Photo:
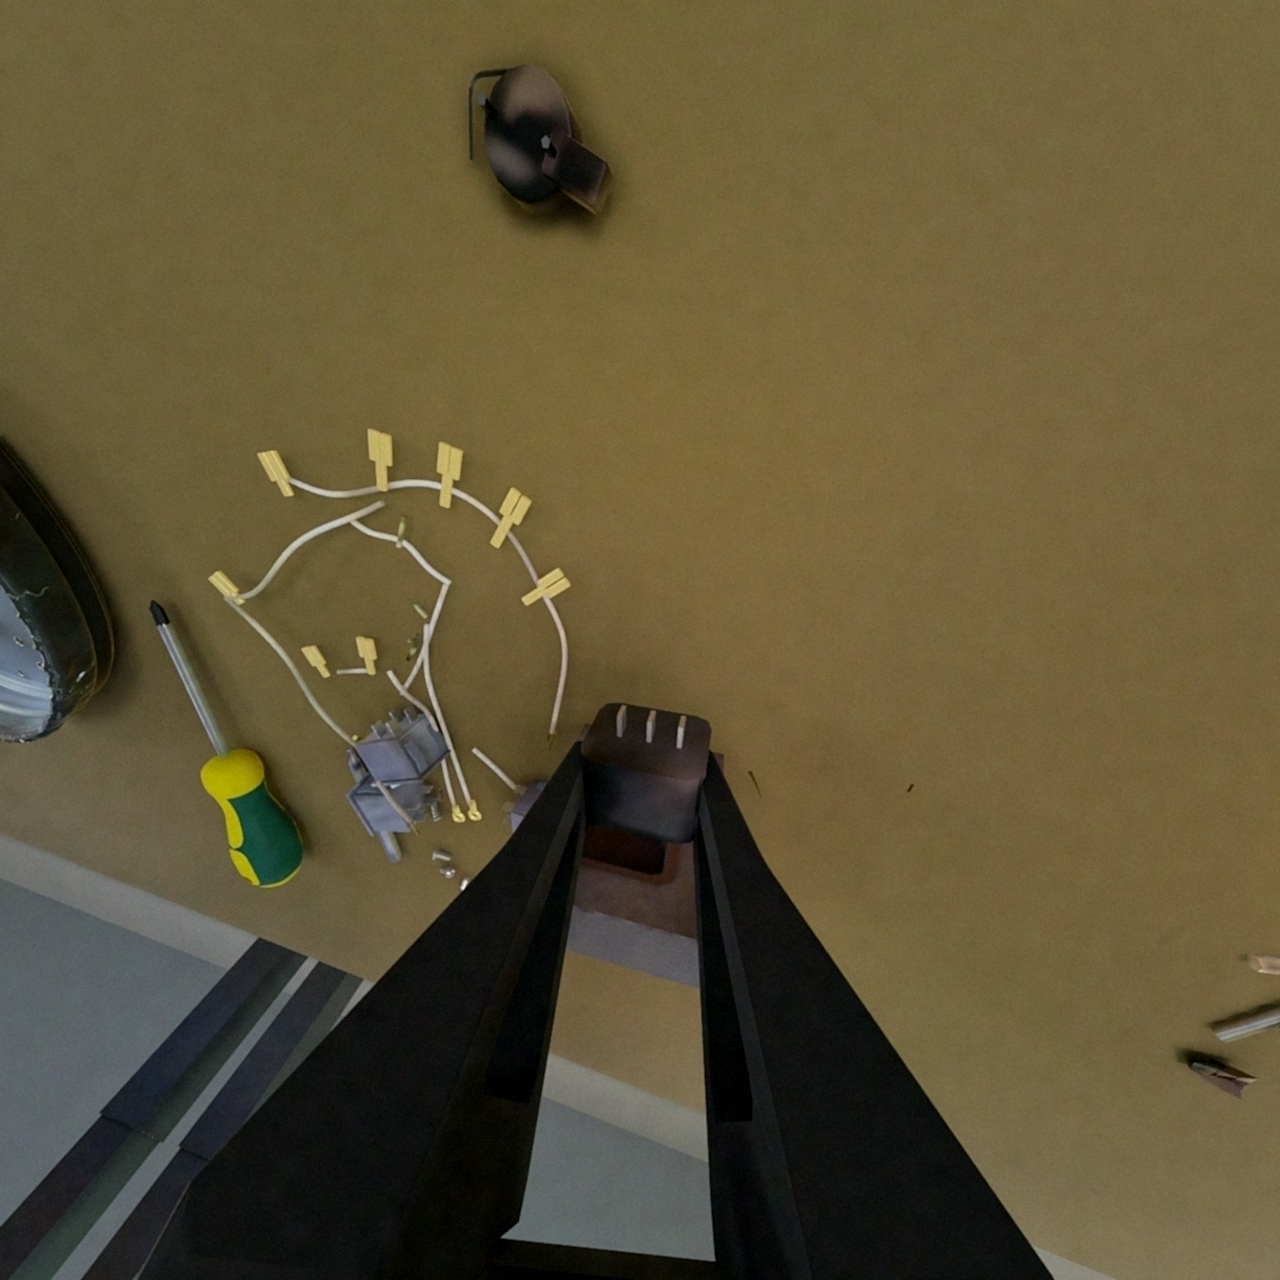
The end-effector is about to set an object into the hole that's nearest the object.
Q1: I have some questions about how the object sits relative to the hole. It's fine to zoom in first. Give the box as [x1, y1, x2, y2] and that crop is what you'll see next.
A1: [440, 740, 840, 1140]
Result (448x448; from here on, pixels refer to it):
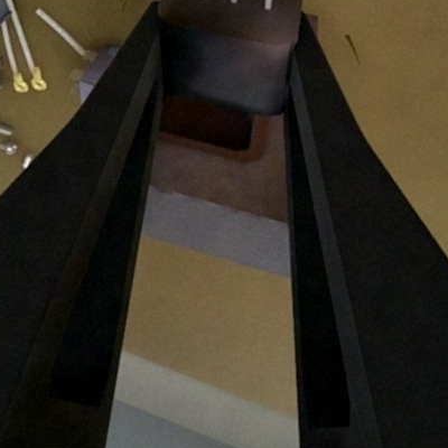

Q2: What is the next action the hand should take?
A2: Tilt the object's tail end 5.5° right, pivoting on its leading end. Roll it 2.8° counterclockwise, as seen from its tail end. Shift the object 4.7 mm left and 14.7 mm to the far side. Then guide it straight in.

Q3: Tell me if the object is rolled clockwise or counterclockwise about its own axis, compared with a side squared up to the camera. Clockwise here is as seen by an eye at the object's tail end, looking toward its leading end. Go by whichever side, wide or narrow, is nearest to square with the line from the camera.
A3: clockwise

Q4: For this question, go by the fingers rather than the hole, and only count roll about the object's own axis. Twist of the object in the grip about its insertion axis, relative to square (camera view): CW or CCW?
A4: CW

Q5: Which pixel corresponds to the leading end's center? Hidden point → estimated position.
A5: [230, 65]

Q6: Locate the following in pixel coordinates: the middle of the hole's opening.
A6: [206, 103]

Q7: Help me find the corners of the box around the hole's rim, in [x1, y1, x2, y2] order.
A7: [142, 59, 261, 155]

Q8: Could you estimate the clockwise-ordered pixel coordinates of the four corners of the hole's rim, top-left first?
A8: [167, 59], [261, 82], [251, 155], [142, 126]

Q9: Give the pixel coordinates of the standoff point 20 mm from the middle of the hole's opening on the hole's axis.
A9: [212, 57]

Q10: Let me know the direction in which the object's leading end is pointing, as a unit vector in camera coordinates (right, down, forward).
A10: [-0.02, 0.87, 0.50]

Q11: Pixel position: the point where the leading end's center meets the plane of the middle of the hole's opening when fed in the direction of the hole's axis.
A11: [214, 154]

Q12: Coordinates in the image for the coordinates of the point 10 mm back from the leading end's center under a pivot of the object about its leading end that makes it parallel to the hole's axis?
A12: [236, 35]

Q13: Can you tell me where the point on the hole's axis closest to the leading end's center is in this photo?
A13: [219, 15]
